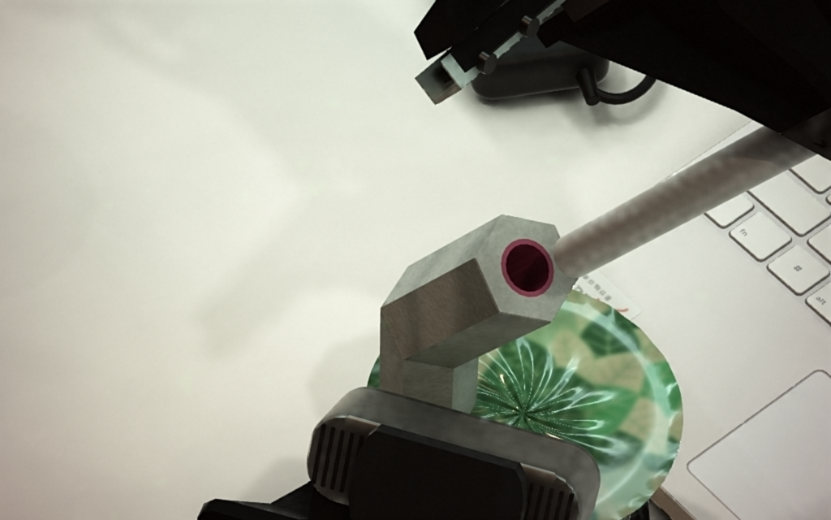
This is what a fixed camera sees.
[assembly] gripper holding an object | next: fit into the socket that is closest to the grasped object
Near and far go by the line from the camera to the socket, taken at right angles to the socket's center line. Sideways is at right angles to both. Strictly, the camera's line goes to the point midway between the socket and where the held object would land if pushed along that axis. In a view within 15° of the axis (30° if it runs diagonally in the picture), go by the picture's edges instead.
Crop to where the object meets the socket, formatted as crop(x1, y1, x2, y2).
crop(430, 140, 670, 380)
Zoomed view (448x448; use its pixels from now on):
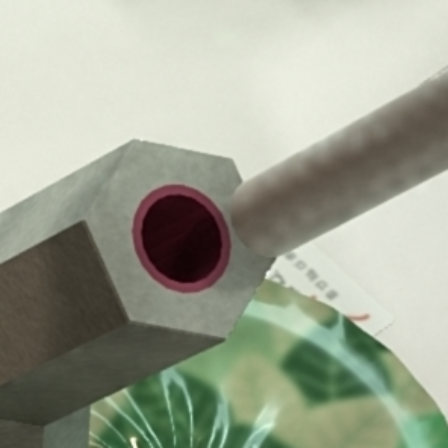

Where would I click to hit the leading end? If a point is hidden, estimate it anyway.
[266, 217]

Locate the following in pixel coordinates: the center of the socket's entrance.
[181, 238]

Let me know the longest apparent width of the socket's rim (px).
92 px

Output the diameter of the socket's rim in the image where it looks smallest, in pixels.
77 px

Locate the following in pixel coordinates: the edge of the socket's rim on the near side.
[146, 256]

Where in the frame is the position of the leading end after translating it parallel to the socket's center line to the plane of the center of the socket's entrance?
[167, 266]

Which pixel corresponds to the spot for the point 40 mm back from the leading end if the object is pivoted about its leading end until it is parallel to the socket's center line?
[417, 140]

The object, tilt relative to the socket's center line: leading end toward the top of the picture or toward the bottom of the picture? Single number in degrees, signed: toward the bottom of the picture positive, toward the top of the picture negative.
0.8

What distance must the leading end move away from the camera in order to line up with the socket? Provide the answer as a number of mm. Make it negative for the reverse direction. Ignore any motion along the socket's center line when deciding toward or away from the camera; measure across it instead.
4

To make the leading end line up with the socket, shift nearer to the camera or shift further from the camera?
further

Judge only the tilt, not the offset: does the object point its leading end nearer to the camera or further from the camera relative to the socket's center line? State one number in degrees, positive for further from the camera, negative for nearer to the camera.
-1.2
